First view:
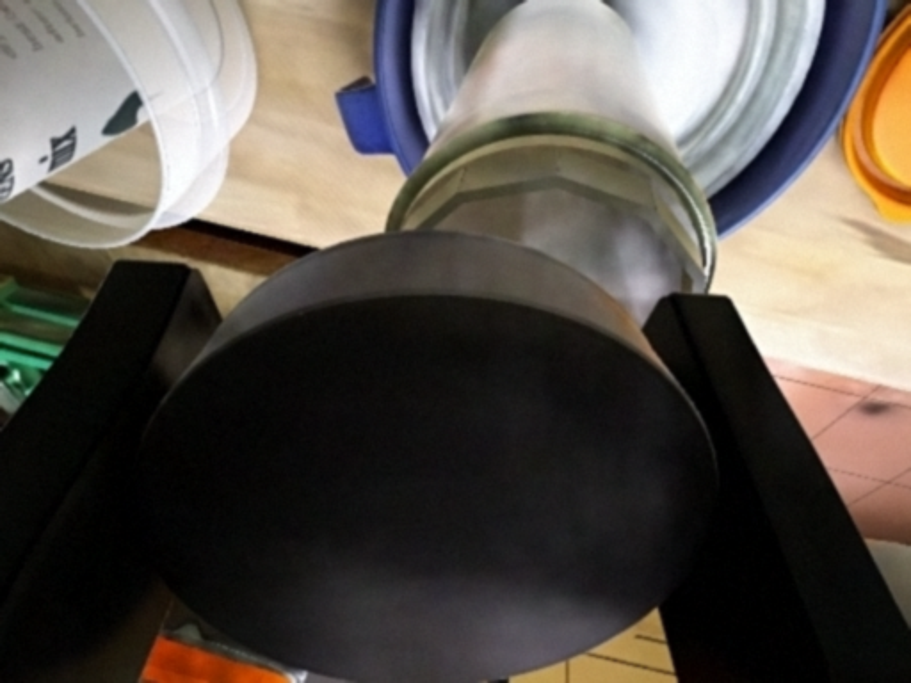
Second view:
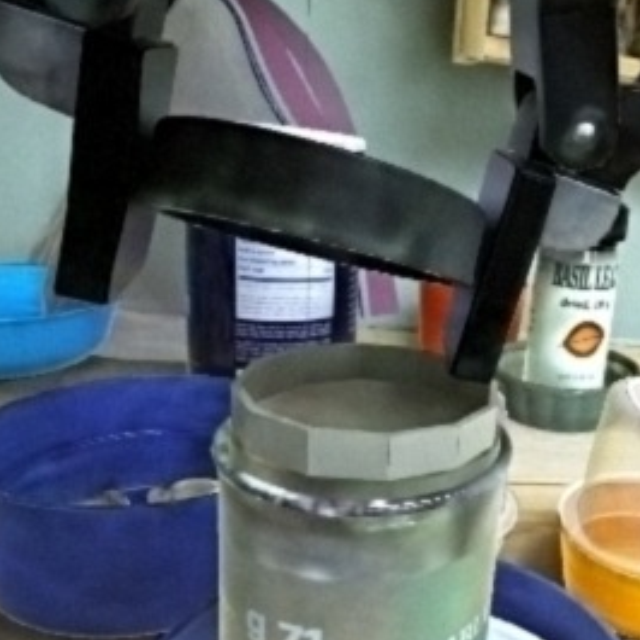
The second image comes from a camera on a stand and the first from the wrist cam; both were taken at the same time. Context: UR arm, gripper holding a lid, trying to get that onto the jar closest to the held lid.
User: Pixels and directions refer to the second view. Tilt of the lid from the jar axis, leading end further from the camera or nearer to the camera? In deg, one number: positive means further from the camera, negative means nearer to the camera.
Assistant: -15
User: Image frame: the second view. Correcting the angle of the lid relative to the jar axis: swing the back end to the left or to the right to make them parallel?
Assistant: Left
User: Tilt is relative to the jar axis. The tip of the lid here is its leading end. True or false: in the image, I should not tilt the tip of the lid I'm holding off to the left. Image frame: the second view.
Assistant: True
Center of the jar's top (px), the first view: [534, 326]
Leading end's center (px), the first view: [432, 451]
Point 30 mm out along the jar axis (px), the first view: [517, 535]
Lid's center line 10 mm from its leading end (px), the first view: [432, 528]
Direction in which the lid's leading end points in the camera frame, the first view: [-0.04, -0.51, 0.86]
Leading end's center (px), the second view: [315, 250]
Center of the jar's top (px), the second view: [373, 382]
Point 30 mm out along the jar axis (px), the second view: [382, 206]
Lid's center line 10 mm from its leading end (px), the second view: [329, 188]
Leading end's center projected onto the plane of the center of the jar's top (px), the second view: [311, 382]
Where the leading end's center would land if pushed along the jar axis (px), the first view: [464, 318]
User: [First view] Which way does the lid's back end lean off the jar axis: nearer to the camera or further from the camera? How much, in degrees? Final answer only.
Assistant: 15° nearer
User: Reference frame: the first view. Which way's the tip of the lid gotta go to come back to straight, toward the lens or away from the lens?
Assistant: Toward
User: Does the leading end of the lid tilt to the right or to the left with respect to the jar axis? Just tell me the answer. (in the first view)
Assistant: Left
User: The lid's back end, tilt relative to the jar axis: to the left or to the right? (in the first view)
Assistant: Right
